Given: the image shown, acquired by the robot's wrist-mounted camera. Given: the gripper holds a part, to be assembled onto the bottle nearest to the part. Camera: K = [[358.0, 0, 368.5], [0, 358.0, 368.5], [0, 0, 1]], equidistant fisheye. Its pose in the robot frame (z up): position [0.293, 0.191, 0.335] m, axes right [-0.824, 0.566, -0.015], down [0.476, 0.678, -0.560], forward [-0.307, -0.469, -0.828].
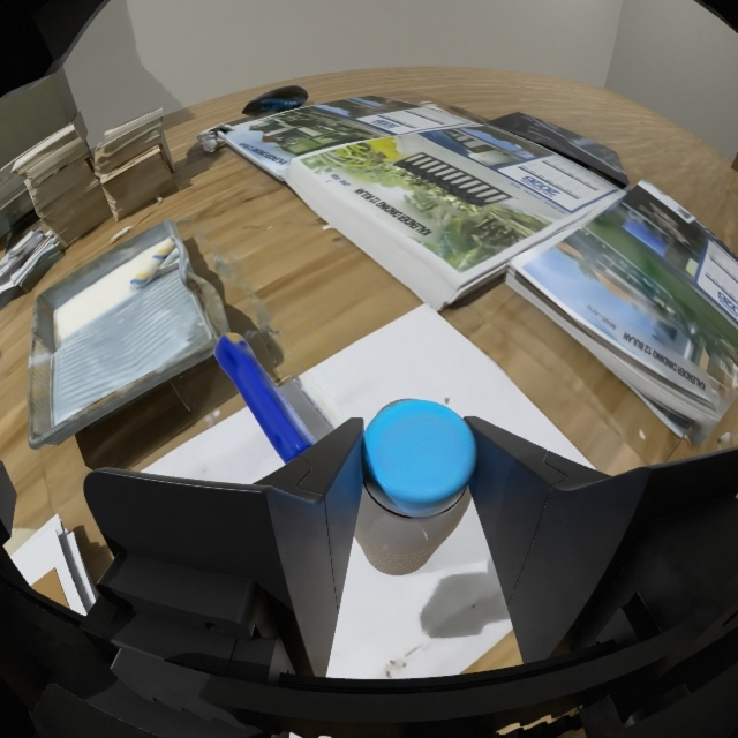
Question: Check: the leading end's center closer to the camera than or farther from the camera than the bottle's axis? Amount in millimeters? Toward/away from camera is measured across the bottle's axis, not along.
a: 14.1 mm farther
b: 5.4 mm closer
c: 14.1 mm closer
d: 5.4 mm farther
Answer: c
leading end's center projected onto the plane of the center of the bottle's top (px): (413, 476)

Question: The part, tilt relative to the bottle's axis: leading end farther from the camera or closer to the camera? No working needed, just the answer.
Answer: closer

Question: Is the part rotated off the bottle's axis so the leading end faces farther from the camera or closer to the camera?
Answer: closer
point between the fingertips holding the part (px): (406, 433)
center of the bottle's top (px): (410, 432)

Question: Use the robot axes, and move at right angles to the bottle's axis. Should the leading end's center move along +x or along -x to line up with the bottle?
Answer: -x

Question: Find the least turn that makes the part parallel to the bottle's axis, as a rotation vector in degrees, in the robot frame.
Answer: [-5, 5, 0]
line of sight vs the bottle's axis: 24 deg

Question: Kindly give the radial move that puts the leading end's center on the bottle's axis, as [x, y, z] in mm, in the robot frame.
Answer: [-8.3, -12.2, 0.0]
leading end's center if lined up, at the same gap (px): (411, 426)

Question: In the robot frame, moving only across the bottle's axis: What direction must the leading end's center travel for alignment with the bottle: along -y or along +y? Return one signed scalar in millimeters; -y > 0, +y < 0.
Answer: 12.2

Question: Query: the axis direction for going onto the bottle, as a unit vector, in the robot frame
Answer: [0.00, 0.00, -1.00]
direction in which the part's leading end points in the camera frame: [0.00, 0.66, 0.75]
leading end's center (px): (414, 471)
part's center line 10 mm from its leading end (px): (418, 456)
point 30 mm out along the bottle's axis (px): (420, 384)
